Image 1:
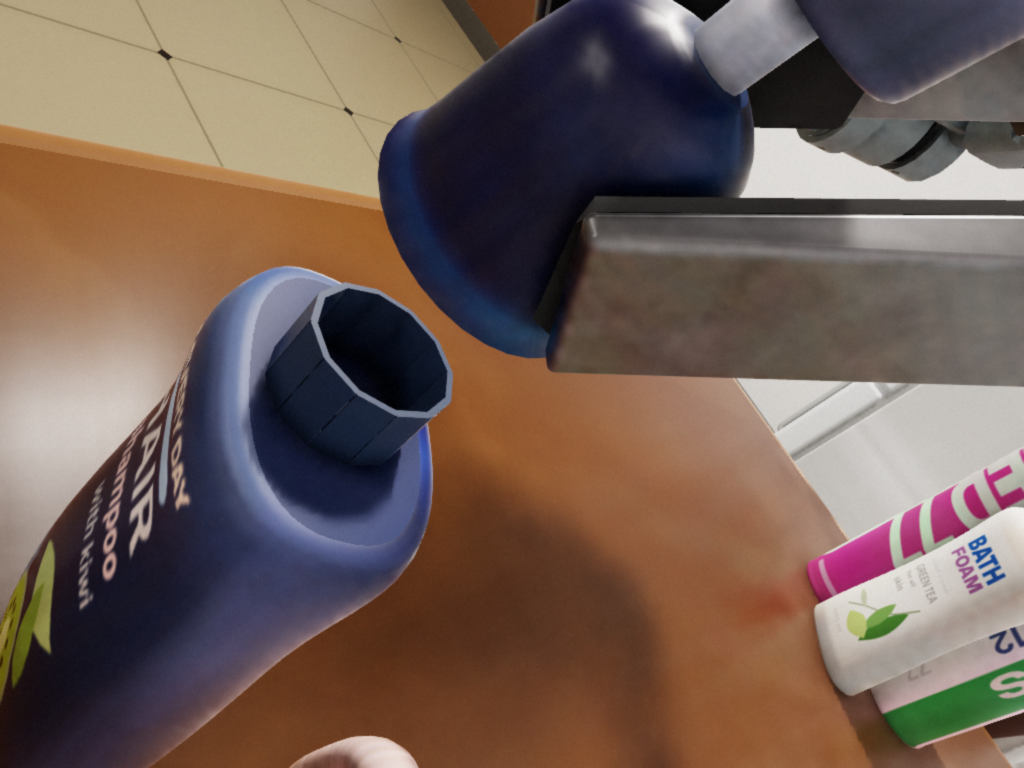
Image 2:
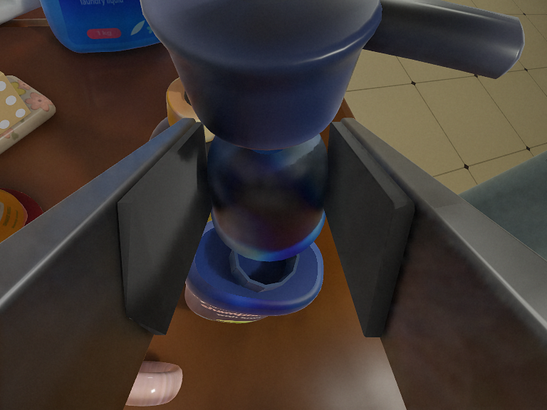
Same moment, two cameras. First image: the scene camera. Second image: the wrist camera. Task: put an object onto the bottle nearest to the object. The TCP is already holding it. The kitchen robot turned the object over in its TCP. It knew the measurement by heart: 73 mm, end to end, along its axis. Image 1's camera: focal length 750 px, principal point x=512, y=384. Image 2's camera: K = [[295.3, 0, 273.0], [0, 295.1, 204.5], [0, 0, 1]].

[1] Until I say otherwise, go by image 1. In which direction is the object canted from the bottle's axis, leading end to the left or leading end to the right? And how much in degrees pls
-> 8° left
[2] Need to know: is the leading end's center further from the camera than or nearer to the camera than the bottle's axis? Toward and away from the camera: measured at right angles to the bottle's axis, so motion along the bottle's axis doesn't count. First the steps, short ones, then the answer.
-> Image 1: leading end at x=496, y=230, bottle at x=386, y=348
Image 2: leading end at x=268, y=204, bottle at x=267, y=253
Let g be the gap along the axis, d the offset away from image 1's camera, and s the offset to the right in image 1
s ≈ -0.1 mm
In image 1 it looks 24.2 mm out along the axis: 0.82 g + 0.58 d = 24.2
In image 2 it looks -12.2 mm across the axis (down is positive): 0.99 d + 0.1 s = -12.2
Solving: g = 38.2 mm, d = -12.3 mm
Answer: Nearer
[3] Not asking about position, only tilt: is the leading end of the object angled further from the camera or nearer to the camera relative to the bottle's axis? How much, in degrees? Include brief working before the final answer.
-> If it were straight, the object would be seen about 67° from end-on
It's seen about 54° from end-on
Its rear end leans 67 - 54 = 13° nearer to the camera, so its leading end points further from the camera
Answer: 13° further
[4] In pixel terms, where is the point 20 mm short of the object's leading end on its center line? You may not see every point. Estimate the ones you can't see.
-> x=594, y=156
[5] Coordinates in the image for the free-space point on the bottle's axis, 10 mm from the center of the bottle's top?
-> x=417, y=315
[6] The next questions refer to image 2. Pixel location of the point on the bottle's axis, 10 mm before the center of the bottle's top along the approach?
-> x=273, y=247
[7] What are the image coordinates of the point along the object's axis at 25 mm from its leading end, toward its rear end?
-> x=267, y=166
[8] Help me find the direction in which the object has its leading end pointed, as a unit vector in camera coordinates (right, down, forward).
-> [-0.01, 0.43, 0.90]
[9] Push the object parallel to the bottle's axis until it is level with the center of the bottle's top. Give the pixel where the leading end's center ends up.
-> x=248, y=235
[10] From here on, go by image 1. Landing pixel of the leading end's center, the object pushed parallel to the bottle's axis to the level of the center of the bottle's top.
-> x=358, y=377
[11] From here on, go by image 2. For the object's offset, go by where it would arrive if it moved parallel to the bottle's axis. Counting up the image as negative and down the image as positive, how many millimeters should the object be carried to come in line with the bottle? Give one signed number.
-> +7.7 mm
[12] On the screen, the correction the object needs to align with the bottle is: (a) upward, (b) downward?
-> (b) downward
